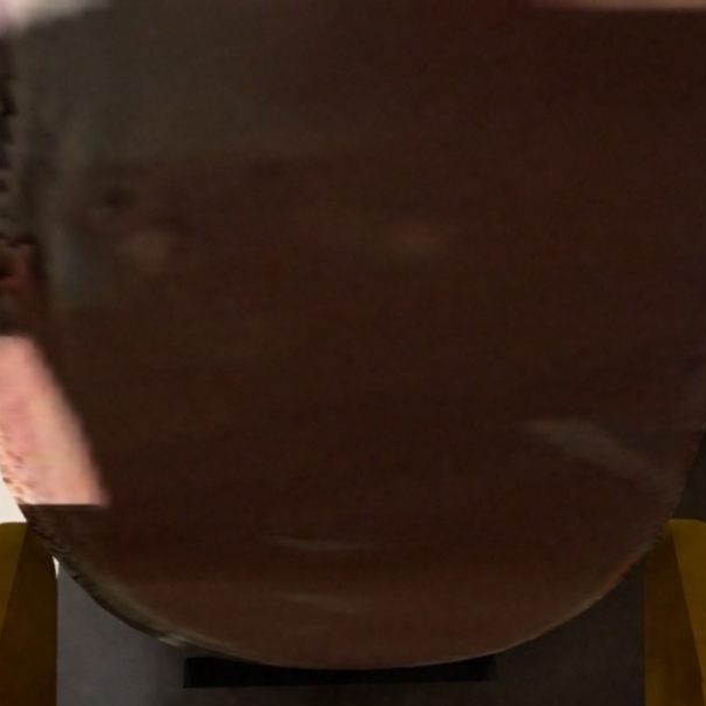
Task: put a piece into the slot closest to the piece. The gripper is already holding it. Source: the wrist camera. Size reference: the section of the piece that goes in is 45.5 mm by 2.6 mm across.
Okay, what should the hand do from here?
Swing the piece's tail end 8° further from the camera, pivoting on its leading end. Twist it 2° anticlockwise, as seen from its tail end. Then slide it straight in.
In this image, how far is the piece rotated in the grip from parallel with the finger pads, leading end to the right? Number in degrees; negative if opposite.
-2
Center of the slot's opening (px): (340, 668)
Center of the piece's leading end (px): (337, 660)
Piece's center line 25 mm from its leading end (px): (340, 633)
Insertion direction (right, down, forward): [0.01, 0.42, 0.91]
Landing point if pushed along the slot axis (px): (336, 665)
